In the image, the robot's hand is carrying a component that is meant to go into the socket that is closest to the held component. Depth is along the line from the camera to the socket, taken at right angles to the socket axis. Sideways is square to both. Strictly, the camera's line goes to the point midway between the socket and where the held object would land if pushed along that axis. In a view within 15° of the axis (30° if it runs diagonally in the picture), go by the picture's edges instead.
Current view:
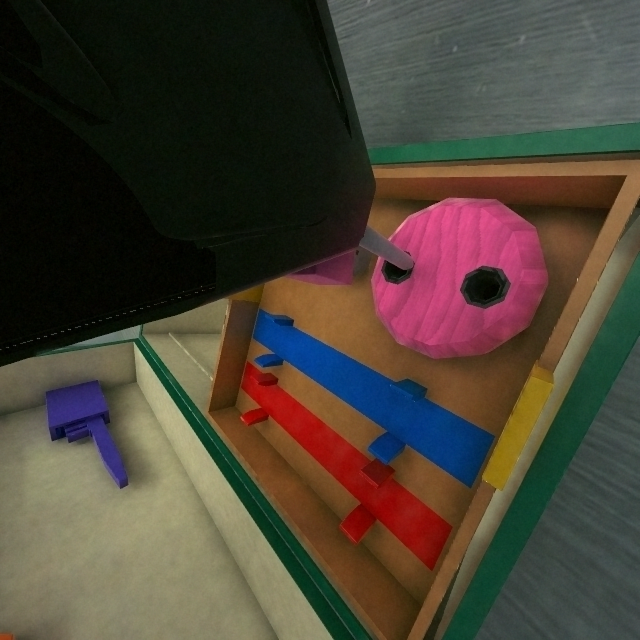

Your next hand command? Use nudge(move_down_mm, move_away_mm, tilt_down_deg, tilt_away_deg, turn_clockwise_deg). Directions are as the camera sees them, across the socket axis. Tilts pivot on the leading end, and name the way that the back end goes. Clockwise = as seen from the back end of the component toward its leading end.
nudge(2.0, 4.5, 2, 4, 0)
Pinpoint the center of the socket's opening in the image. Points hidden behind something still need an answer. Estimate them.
(397, 267)
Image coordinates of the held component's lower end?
(410, 265)
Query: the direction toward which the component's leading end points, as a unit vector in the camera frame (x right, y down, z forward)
[0.59, 0.03, 0.80]
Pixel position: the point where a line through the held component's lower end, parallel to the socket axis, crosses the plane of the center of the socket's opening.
(412, 266)
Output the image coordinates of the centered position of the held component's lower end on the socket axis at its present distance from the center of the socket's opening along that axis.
(394, 266)
